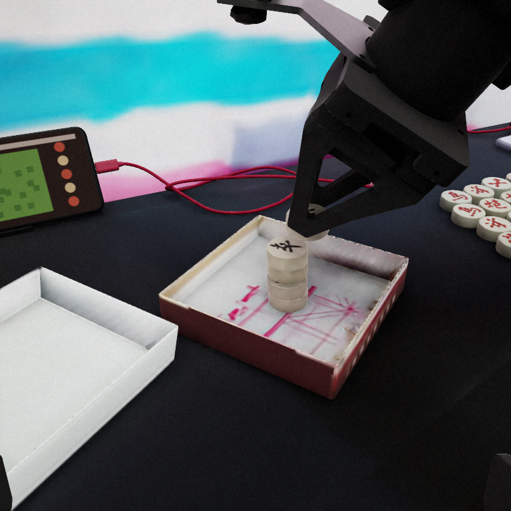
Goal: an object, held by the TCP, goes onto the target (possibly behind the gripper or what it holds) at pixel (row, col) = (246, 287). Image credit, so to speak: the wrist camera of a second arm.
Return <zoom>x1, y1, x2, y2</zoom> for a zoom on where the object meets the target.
<zoom>220, 170, 350, 300</zoom>
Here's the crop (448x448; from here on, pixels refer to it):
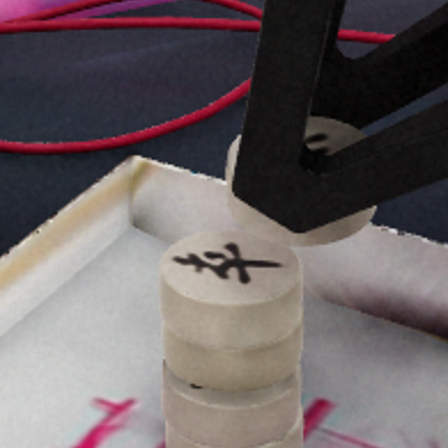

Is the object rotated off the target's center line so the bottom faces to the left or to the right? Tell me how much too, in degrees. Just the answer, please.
2 deg right

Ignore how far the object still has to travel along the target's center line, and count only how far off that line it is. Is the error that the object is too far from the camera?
No

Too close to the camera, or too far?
Too close.

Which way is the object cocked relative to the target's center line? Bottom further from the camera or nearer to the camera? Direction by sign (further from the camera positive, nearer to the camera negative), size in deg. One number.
7

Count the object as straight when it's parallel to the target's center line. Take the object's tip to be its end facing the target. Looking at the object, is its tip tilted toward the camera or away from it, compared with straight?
away

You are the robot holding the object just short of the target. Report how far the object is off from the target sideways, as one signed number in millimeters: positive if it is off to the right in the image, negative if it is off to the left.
+12.2 mm

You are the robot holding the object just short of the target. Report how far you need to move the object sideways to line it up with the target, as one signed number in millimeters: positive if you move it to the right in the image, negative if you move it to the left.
-12.2 mm

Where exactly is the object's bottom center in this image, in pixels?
(301, 203)

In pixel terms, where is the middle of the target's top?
(231, 263)

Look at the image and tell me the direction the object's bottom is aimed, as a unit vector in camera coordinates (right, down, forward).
[0.04, 0.77, 0.63]

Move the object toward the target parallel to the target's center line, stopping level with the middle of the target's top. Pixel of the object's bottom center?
(297, 275)
